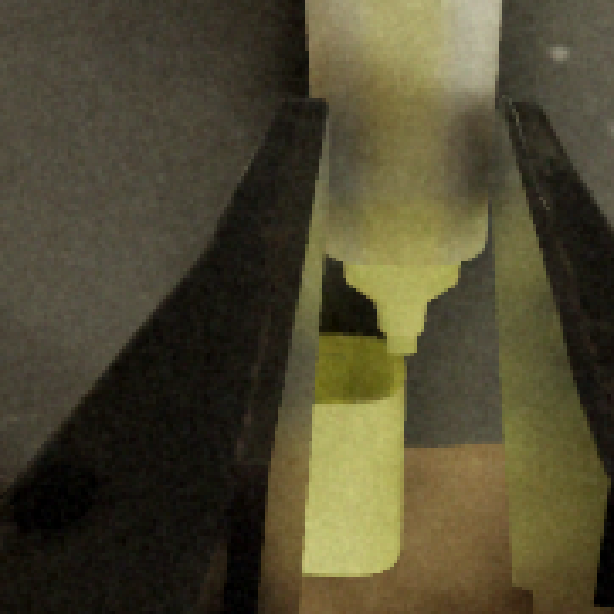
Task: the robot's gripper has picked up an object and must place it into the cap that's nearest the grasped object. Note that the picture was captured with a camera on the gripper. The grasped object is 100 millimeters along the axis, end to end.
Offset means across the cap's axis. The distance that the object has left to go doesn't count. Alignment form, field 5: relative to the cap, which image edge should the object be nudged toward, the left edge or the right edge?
Left edge

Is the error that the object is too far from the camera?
Yes
